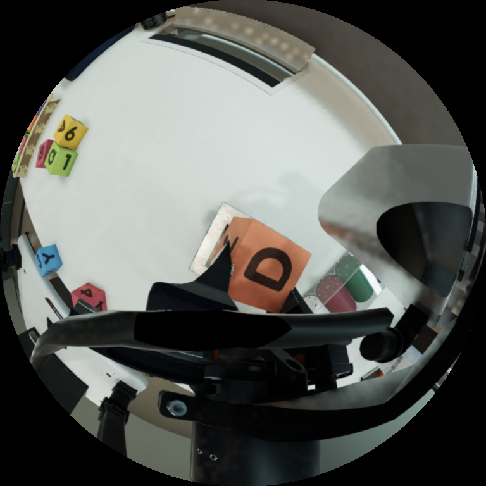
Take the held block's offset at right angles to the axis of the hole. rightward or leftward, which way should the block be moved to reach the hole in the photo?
leftward

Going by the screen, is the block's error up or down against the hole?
The error is up on the screen.

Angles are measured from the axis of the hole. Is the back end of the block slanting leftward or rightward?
It slants rightward.

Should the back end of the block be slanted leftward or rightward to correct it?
It should be slanted leftward.

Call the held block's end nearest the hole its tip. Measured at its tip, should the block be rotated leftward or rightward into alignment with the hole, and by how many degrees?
Rightward, 15°
